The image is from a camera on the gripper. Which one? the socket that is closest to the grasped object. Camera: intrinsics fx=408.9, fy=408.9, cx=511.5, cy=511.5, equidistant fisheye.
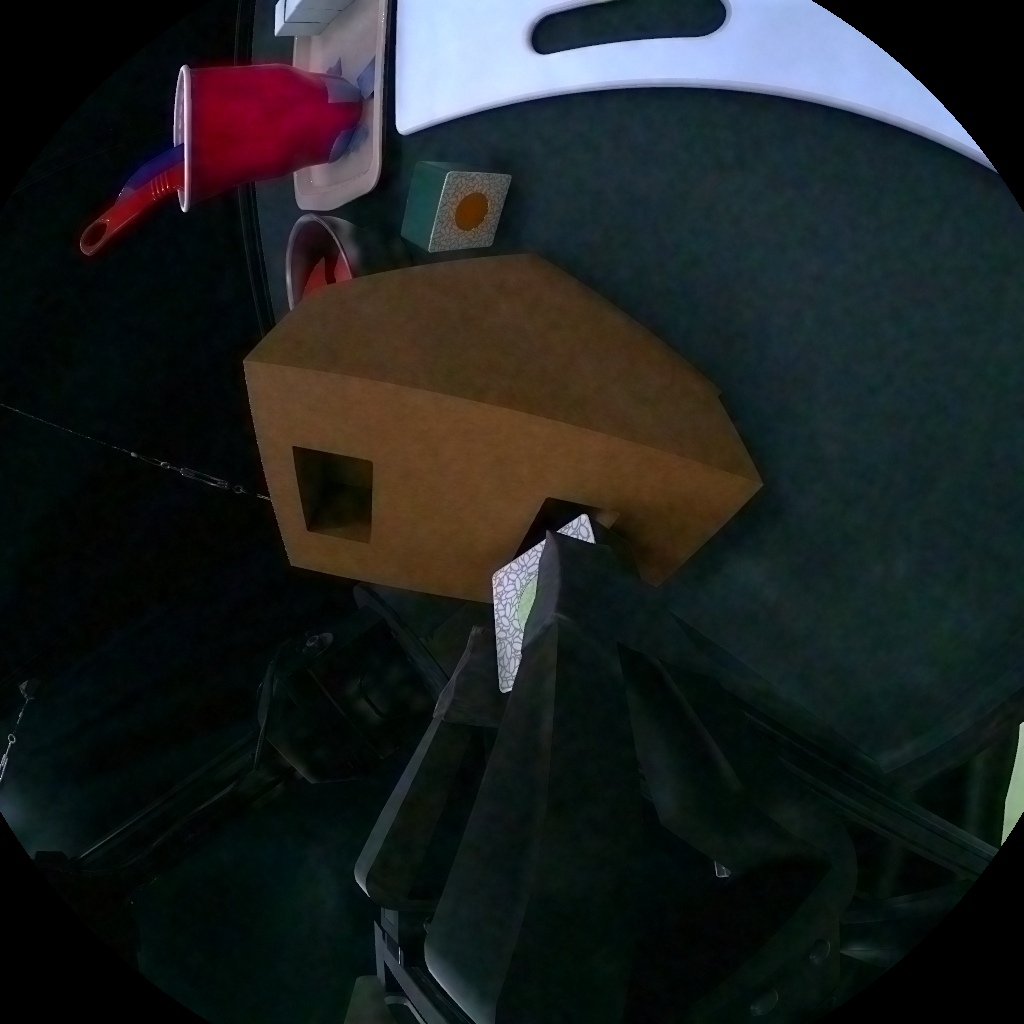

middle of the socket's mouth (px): (559, 543)
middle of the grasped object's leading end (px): (559, 557)
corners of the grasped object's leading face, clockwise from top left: (491, 573), (585, 510), (629, 540), (539, 594)
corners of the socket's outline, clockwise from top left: (546, 496), (621, 512), (569, 578), (507, 569)
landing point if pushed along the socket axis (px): (558, 543)
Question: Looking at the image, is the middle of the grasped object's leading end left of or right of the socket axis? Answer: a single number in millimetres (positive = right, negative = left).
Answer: -0.2
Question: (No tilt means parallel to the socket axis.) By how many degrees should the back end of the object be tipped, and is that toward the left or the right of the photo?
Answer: 6.2°, toward the left.
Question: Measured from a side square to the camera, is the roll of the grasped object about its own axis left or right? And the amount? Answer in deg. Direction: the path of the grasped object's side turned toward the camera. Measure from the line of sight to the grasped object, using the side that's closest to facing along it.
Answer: left, 35.0°
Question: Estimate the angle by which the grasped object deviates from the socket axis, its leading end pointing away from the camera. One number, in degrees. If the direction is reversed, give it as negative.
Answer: 1.5
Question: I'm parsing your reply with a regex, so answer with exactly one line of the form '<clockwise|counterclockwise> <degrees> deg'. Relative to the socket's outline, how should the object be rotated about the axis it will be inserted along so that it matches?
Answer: counterclockwise 27.6 deg
